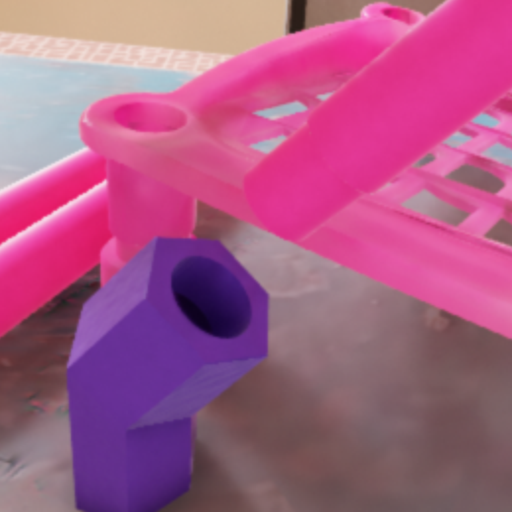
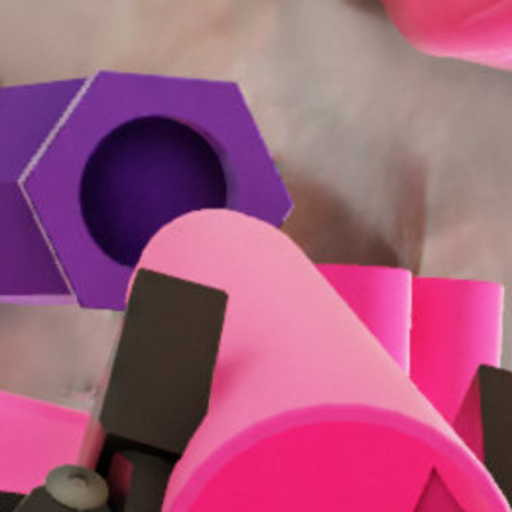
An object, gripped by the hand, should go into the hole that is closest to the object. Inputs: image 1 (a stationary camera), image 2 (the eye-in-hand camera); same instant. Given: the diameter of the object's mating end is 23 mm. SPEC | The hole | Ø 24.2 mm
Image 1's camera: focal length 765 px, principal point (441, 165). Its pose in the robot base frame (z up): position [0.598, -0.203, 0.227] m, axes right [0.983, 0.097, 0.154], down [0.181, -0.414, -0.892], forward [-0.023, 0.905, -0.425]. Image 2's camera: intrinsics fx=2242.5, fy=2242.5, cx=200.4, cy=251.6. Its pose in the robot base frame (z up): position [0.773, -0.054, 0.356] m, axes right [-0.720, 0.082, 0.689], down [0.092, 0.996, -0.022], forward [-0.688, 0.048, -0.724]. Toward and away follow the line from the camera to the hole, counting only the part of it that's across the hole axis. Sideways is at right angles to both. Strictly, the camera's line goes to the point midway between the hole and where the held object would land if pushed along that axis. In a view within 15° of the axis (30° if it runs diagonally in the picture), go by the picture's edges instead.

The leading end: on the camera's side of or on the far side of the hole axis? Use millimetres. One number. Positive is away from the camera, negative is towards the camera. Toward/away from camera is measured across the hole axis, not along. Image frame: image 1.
+12
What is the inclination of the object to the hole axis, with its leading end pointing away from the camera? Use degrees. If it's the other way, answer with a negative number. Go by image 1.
-4
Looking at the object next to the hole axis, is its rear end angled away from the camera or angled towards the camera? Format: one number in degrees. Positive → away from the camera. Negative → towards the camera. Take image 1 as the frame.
+4
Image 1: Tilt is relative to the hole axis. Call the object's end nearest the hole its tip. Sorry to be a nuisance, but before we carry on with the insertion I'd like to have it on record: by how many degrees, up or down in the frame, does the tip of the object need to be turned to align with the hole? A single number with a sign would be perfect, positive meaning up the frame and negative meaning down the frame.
-3°
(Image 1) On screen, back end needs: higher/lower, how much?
Higher, 3°
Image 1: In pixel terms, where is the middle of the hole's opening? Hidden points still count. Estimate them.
(212, 296)
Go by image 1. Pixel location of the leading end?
(274, 206)
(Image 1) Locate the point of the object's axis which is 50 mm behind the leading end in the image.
(423, 89)
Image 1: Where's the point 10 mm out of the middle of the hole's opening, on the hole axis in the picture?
(237, 274)
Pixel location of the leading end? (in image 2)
(214, 288)
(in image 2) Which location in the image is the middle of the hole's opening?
(159, 194)
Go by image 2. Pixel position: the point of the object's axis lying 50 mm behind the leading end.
(235, 339)
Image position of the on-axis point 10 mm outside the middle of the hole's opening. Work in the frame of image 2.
(165, 196)
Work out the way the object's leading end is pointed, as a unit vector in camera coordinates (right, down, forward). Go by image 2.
[-0.04, -0.11, 0.99]
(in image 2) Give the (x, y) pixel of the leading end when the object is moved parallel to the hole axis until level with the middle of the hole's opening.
(196, 279)
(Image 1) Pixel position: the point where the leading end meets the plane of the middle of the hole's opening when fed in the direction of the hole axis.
(217, 257)
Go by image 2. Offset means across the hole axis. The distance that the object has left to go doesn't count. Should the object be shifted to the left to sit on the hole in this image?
Yes
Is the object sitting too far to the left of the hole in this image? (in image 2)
No
